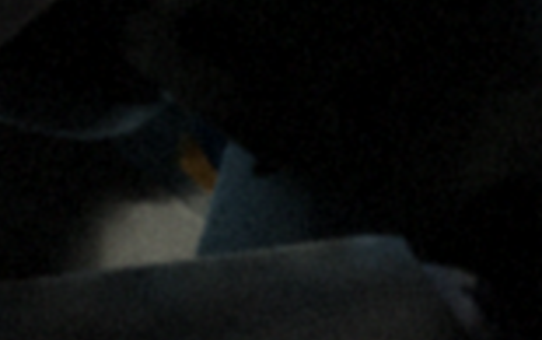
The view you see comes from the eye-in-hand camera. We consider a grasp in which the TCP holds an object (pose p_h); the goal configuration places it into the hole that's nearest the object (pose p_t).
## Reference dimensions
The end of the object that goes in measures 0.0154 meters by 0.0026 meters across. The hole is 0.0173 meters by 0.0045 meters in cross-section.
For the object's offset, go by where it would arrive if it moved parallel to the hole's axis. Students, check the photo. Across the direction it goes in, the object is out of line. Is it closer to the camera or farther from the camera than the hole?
Closer
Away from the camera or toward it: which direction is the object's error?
Toward the camera.
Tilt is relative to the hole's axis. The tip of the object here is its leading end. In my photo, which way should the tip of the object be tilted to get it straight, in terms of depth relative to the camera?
Toward the camera
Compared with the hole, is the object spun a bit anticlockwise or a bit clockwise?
clockwise
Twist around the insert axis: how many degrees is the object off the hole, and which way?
10°, clockwise
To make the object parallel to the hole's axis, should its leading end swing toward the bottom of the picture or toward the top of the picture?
down
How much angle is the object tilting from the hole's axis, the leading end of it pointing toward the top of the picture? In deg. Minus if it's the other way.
5
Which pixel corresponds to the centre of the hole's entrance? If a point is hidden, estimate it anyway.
[255, 208]
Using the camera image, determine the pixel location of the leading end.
[228, 175]
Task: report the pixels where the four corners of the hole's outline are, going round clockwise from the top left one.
[191, 137], [327, 248], [318, 279], [179, 165]
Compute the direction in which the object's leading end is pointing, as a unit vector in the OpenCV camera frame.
[-0.74, 0.51, 0.44]
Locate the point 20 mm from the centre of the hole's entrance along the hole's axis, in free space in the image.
[399, 89]
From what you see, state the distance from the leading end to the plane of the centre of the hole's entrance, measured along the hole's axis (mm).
1.7 mm
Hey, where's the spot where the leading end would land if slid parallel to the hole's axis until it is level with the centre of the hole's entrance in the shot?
[216, 184]
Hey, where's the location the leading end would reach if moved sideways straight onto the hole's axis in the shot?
[266, 198]
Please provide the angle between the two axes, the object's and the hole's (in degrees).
7°
